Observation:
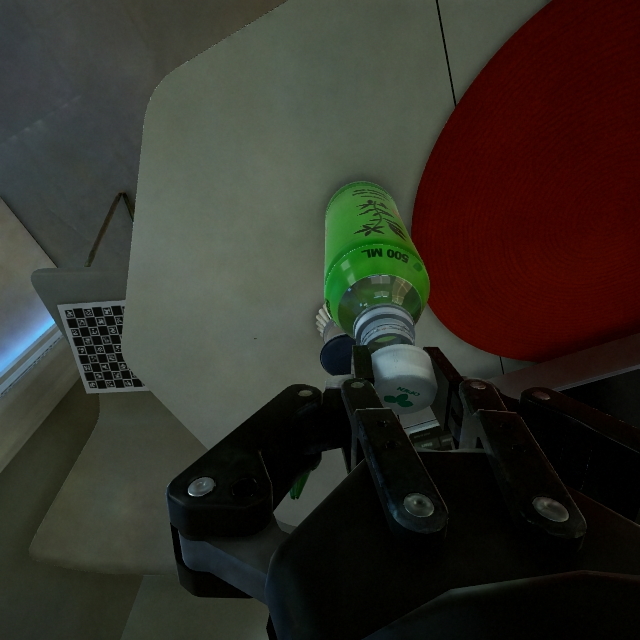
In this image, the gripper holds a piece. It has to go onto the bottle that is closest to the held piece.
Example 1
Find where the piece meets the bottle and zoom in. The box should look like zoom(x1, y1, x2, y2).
zoom(340, 280, 470, 410)
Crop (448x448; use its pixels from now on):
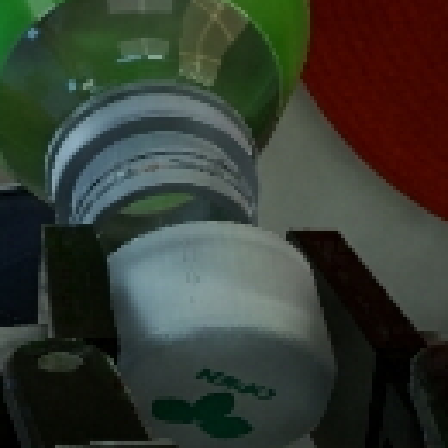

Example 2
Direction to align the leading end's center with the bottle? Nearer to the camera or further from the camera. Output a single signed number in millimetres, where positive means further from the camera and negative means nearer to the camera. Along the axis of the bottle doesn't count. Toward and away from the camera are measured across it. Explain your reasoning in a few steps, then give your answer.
Leading end at [197, 293], bottle at [168, 253]
Gap along the axis ≈ 12.5 mm
Pushed straight on, it lands at [183, 233]
Its miss has a component of 17.2 px nearer to the camera
Scale that way ≈ 5.41 px/mm
Offset = 17.2 / 5.41 = 3.2 mm
Final answer: +3.2

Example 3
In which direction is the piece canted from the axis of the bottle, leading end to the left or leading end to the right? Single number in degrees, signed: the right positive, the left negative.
+2

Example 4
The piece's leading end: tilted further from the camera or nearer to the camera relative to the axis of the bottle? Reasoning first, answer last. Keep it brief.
Leading end at [197, 293]
10 mm back along its center line: [208, 355]
If it were straight, that would be at [209, 347]
The difference has a component of 7.7 px further from the camera
At about 5.68 px/mm, that's 7.7 / 5.68 = 1.4 mm
Its back end leans asin(1.4 / 10) = 8° that way, so its leading end points nearer to the camera
Final answer: nearer
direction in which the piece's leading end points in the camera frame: [0.02, -0.68, 0.73]
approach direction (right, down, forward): [0.02, -0.57, 0.82]
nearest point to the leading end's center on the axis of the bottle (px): [180, 314]
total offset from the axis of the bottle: 4.2 mm
